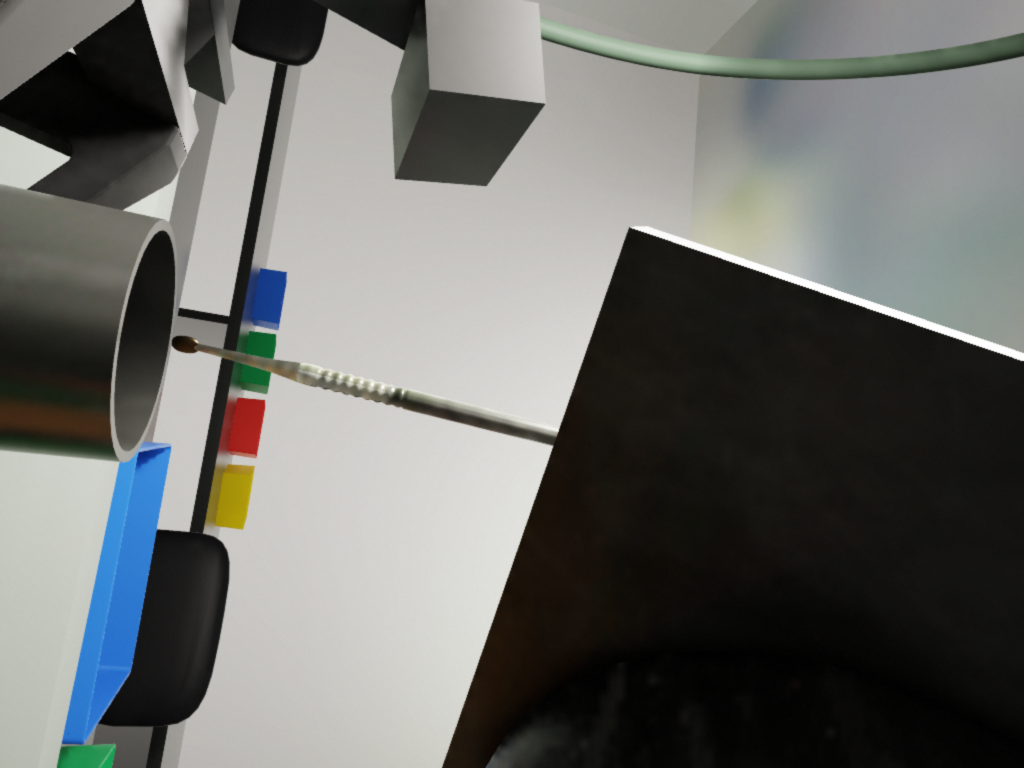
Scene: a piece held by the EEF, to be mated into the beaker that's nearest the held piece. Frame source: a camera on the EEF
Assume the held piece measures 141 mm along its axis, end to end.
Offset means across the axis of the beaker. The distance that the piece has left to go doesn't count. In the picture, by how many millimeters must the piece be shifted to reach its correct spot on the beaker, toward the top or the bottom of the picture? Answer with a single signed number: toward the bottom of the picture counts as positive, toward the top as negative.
+1 mm
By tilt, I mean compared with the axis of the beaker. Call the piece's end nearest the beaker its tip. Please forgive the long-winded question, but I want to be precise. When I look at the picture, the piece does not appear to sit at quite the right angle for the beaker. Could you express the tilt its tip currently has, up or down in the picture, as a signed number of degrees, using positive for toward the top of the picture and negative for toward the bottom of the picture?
+5.4°
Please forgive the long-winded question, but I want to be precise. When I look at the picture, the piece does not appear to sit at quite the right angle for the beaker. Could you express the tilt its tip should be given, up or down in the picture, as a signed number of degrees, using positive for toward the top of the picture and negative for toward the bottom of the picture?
-5.4°
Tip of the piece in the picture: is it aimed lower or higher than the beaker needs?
higher
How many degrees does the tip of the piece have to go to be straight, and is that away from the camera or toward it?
10.4°, toward the camera
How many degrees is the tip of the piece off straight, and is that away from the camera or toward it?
10.4°, away from the camera
